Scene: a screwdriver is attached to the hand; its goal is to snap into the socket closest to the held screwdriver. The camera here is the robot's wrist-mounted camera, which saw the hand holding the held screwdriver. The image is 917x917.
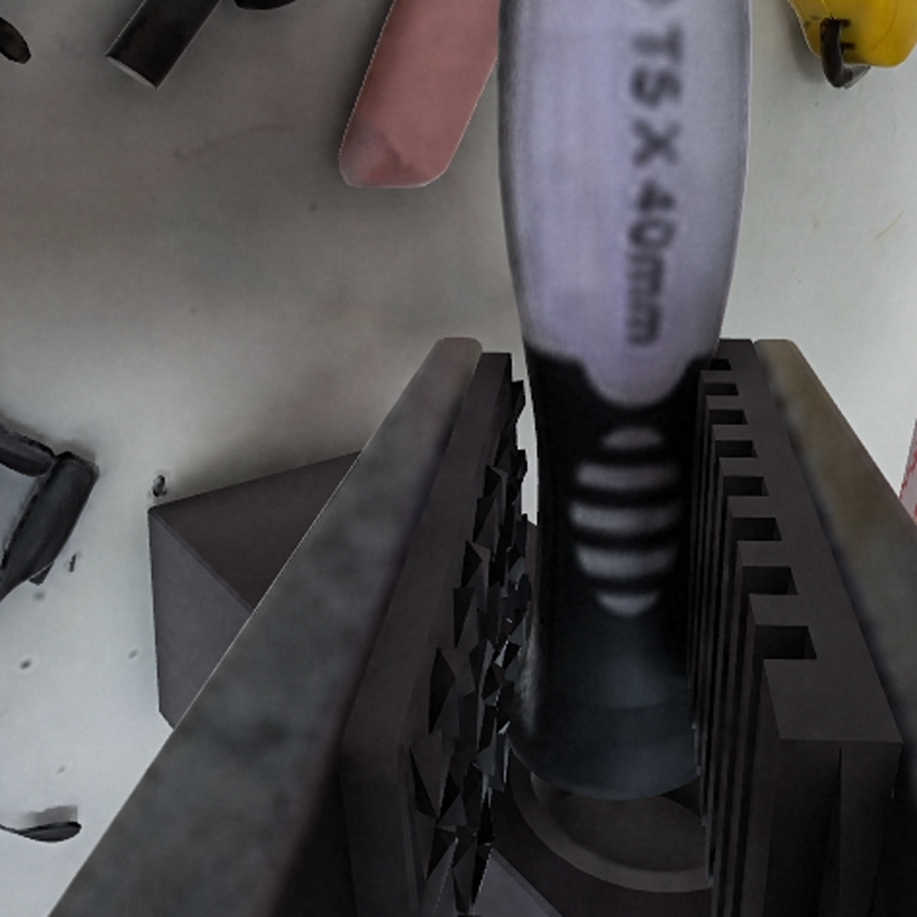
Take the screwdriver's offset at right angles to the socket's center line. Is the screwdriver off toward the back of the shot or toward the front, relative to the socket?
Toward the front

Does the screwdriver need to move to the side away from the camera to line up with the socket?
Yes

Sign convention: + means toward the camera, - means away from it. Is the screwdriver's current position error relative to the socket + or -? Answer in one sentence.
The error is +.

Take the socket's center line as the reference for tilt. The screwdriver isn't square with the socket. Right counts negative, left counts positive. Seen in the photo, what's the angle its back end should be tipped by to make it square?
-6°

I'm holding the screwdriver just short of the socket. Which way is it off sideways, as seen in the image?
Left.

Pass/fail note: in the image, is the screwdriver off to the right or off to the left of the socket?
Off to the left
